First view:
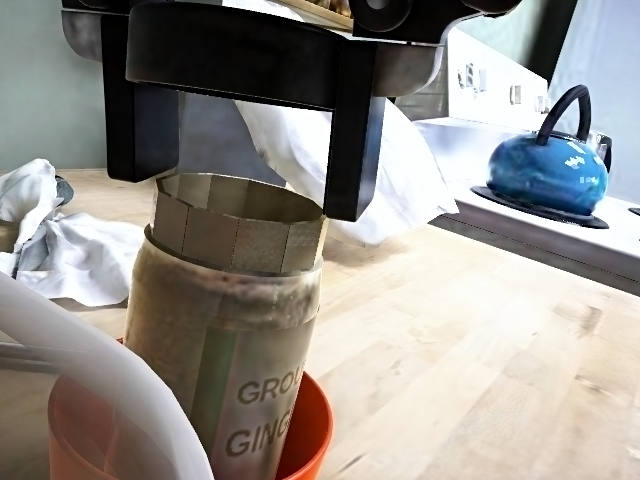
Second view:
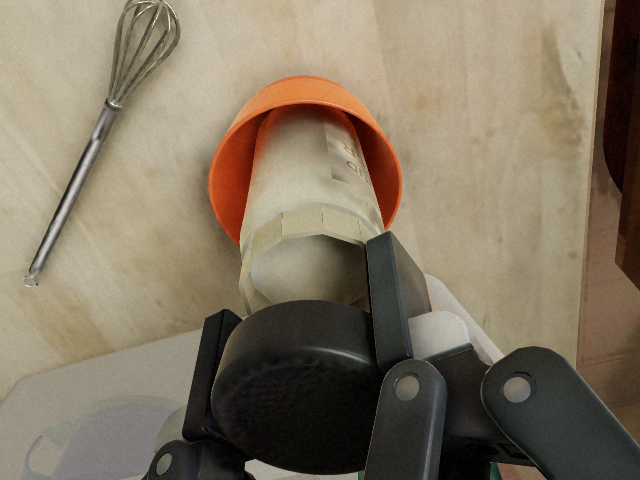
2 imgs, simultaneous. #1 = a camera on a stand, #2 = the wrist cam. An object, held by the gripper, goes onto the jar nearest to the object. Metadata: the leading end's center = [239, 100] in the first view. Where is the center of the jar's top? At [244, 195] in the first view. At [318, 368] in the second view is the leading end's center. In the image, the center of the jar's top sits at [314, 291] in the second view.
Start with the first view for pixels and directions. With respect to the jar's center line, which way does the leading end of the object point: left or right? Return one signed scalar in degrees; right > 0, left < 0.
4
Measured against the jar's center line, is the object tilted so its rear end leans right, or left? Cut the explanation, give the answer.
Left
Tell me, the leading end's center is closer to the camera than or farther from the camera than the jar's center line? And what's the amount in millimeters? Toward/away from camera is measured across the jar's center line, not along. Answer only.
4 mm closer
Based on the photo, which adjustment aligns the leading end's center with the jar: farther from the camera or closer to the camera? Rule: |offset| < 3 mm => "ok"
Farther
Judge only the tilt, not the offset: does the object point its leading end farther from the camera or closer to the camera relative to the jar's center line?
Closer
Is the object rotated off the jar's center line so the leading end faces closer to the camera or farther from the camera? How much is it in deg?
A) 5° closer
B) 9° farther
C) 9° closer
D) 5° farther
A
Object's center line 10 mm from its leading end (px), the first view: [244, 53]
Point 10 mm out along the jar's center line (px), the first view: [252, 155]
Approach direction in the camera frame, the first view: [-0.21, 0.94, 0.28]
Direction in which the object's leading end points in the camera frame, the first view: [-0.13, 0.97, 0.22]
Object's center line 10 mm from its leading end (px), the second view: [314, 402]
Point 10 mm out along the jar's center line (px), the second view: [315, 316]
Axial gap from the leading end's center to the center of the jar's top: 22 mm
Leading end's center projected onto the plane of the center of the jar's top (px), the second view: [315, 307]
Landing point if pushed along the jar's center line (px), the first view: [223, 195]
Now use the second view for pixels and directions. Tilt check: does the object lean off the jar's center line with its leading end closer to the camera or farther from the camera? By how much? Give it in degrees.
1° closer
